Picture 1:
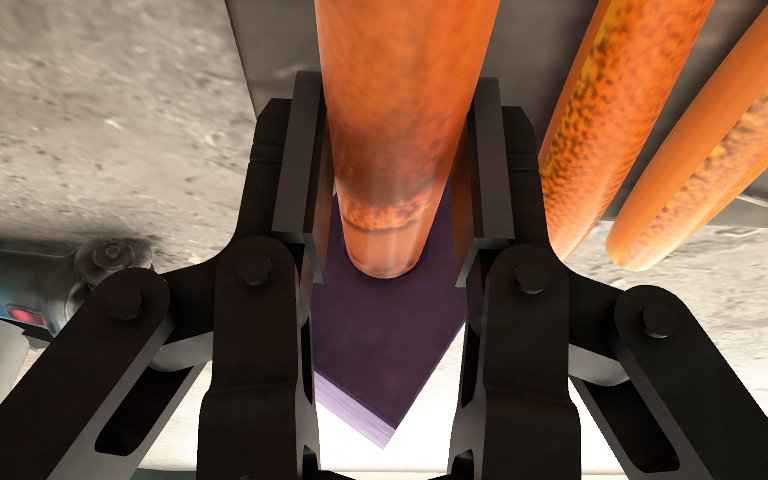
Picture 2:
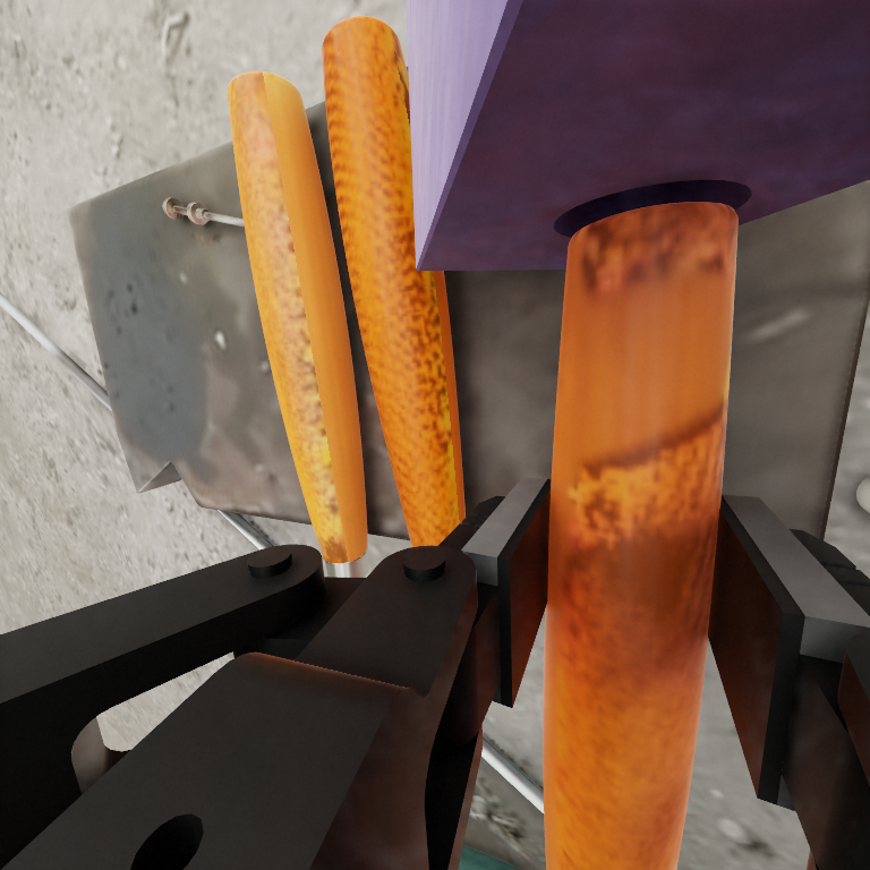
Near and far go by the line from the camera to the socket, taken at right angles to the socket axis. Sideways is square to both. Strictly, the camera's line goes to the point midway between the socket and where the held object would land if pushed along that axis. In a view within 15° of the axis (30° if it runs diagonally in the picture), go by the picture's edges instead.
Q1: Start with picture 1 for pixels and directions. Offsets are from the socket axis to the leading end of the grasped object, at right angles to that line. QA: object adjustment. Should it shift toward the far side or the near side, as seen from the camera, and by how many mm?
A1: Far side, 4.1 mm
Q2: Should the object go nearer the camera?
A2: No
